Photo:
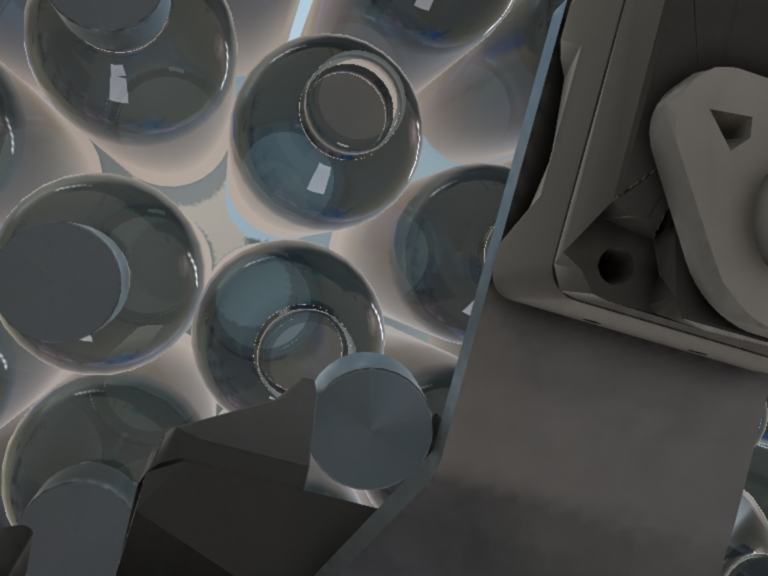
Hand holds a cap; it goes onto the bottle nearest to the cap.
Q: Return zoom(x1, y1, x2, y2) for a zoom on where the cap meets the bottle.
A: zoom(150, 200, 500, 550)
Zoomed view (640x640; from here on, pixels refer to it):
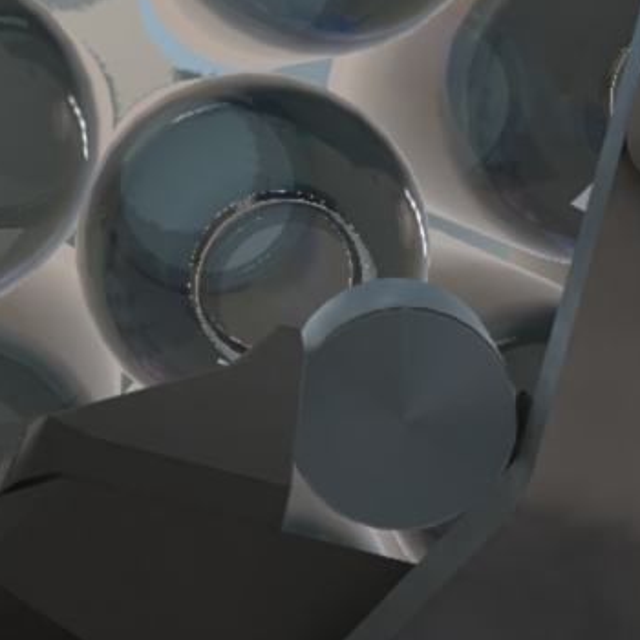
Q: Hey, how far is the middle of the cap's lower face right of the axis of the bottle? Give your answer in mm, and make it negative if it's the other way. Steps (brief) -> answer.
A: Leading end at (393, 381), bottle at (291, 295)
Gap along the axis ≈ 11.4 mm
Pushed straight on, it lands at (378, 365)
Its miss has a component of 87.1 px right
Scale that way ≈ 7.17 px/mm
Offset = 87.1 / 7.17 = 12.1 mm
So: 12.1
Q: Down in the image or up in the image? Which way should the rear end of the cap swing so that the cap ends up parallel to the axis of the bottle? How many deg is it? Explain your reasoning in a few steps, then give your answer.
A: Leading end at (393, 381)
10 mm back along its center line: (399, 404)
If it were straight, that would be at (407, 397)
The difference has a component of 6.5 px down in the image
At about 7.94 px/mm, that's 6.5 / 7.94 = 0.8 mm
Its rear end leans asin(0.8 / 10) = 5° that way, so its leading end points up in the image
So: Up, 5°
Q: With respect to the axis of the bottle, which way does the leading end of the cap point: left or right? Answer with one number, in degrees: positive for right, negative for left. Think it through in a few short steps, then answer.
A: Leading end at (393, 381)
10 mm back along its center line: (399, 404)
If it were straight, that would be at (407, 397)
The difference has a component of 8.4 px left
At about 7.88 px/mm, that's 8.4 / 7.88 = 1.1 mm
Its rear end leans asin(1.1 / 10) = 6° that way, so its leading end points right
So: 6
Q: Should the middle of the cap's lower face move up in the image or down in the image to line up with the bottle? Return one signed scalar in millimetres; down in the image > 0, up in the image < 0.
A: -10.1
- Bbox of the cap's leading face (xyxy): [287, 278, 497, 483]
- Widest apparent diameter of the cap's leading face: 212 px
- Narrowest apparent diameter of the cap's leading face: 203 px
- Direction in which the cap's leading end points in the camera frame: [-0.10, -0.13, 0.99]
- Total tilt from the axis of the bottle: 8°
